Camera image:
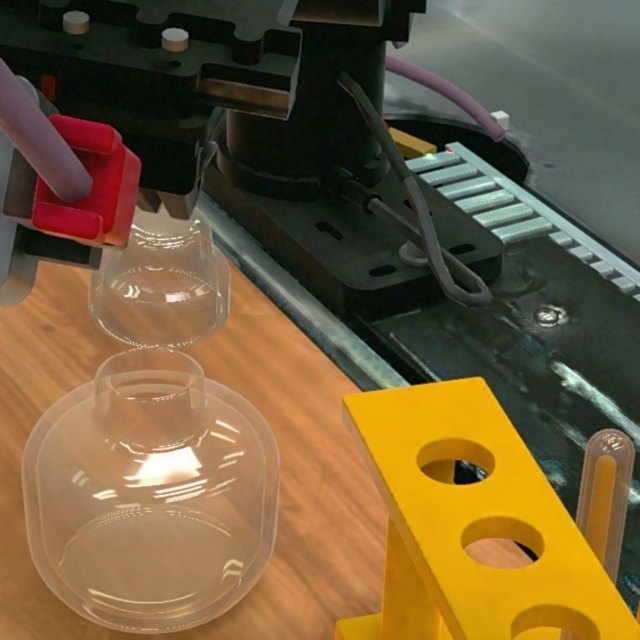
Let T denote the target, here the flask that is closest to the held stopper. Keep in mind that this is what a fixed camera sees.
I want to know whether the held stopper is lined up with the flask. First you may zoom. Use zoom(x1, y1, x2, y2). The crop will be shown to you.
zoom(30, 180, 350, 500)
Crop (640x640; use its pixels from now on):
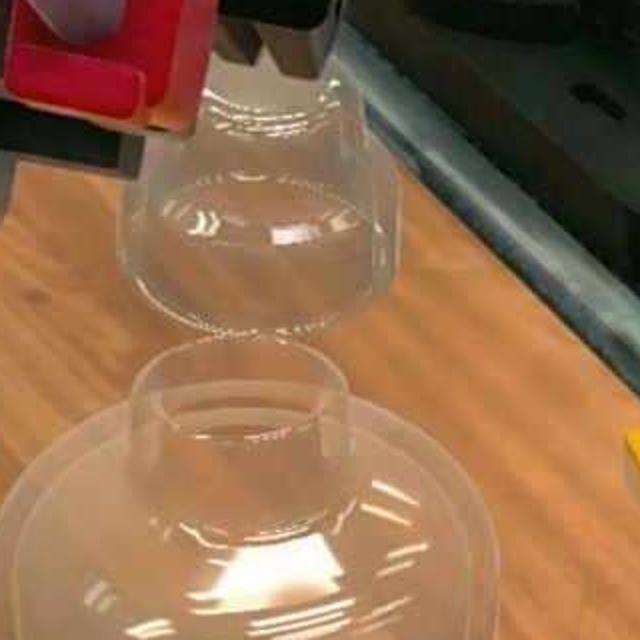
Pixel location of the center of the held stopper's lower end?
(257, 256)
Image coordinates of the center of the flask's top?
(239, 385)
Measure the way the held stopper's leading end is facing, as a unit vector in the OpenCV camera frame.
[-0.09, 0.79, 0.61]
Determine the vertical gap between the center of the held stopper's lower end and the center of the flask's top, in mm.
20.9 mm
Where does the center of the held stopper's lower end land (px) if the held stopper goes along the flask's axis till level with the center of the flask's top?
(259, 382)
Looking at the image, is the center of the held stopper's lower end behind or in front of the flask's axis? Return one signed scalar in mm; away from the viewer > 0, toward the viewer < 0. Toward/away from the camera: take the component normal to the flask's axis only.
0.6
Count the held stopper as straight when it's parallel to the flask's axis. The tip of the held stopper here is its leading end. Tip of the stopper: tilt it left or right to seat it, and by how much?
Right by 3°
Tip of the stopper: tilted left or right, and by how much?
Left by 3°
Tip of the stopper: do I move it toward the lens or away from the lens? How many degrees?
Toward the lens, 6°
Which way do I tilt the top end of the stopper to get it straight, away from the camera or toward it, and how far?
Away from the camera, 6 degrees
